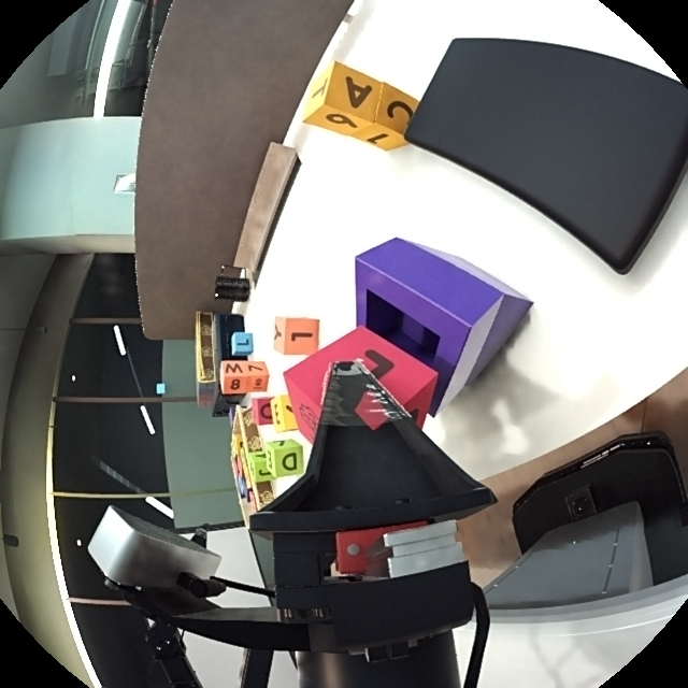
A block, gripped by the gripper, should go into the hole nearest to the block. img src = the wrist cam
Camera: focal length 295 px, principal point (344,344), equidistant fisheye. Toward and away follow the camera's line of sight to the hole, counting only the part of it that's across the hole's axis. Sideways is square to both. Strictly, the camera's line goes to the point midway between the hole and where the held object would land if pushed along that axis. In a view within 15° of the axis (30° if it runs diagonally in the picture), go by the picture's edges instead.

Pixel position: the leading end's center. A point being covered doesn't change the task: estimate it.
(393,381)
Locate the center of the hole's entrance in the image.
(396,343)
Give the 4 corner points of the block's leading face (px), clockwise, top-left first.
(360,324), (439,373), (421,433), (361,386)
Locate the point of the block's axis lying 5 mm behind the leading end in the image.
(387,386)
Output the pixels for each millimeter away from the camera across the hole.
1.0
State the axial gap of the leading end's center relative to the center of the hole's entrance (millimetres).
17.2 mm
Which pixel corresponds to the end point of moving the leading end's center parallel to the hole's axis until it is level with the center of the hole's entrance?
(413,363)
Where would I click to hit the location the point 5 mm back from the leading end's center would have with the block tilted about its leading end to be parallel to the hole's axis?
(386,386)
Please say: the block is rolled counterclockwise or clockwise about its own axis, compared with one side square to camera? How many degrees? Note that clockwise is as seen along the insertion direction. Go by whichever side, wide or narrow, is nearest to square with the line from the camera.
Counterclockwise, 28°
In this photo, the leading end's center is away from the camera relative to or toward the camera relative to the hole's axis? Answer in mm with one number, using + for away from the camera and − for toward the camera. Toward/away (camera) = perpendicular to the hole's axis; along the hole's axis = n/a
-0.5
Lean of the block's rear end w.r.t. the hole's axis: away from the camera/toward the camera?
Toward
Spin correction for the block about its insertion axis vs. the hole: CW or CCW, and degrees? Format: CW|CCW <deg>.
CW 6
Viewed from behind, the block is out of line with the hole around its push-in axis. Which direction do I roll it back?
Clockwise
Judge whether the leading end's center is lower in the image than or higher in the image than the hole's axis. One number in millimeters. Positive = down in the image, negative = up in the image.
+15.0
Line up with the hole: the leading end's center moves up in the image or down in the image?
Up
